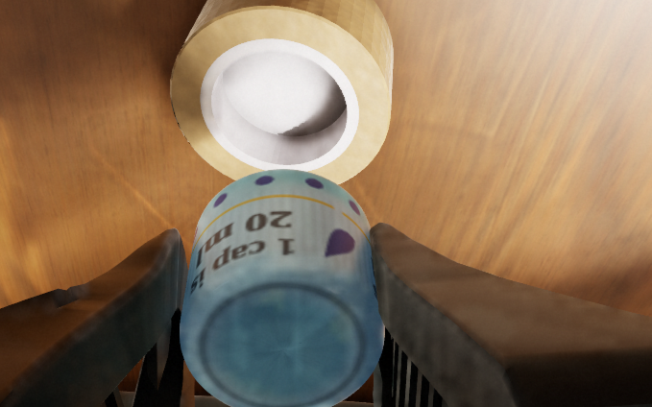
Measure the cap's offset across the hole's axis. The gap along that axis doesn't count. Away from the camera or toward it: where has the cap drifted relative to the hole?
Toward it
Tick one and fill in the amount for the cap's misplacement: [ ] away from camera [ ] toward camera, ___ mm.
Toward camera, 5 mm
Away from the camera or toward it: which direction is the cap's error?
Toward the camera.
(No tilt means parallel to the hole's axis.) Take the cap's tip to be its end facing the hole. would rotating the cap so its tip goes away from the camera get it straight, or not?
no
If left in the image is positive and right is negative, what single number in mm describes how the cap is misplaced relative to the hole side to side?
-8 mm
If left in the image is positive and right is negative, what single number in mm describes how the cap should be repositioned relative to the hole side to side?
+8 mm
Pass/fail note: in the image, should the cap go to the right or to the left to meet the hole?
To the left
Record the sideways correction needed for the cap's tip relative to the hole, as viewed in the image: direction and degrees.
Right, 5°
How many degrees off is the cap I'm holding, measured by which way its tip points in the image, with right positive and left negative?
-5°
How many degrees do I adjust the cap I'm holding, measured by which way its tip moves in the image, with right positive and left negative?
5°
